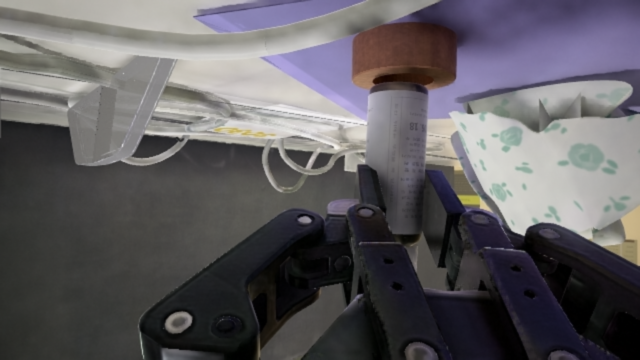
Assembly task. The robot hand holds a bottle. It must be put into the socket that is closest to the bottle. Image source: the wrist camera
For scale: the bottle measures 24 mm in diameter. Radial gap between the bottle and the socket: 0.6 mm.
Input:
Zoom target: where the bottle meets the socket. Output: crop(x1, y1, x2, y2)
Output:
crop(270, 30, 530, 290)
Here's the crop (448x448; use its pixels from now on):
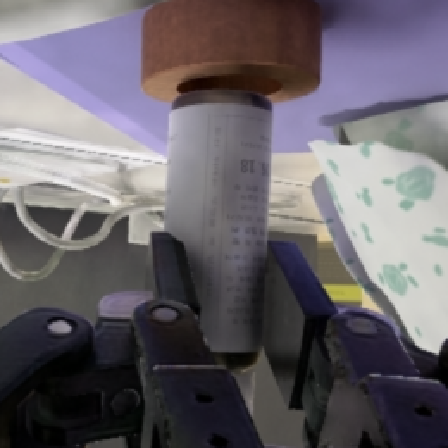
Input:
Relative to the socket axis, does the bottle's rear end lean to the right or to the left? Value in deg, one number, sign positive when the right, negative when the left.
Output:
-2
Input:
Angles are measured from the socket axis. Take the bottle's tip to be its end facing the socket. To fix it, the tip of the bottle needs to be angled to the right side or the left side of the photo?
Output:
It needs to be angled to the left side.
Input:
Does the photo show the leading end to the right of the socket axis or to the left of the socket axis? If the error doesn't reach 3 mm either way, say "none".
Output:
none
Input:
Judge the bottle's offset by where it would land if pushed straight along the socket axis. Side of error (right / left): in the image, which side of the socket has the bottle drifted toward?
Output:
Left
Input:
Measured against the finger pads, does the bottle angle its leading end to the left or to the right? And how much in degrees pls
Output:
0 degrees
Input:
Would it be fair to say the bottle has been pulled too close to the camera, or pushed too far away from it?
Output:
pulled
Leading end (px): [221, 99]
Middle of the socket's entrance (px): [228, 88]
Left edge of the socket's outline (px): [176, 89]
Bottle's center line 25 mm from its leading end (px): [216, 205]
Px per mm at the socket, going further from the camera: 1.0
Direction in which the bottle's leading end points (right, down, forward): [0.05, -1.00, 0.01]
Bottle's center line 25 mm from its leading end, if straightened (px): [219, 205]
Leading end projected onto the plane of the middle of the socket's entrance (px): [222, 81]
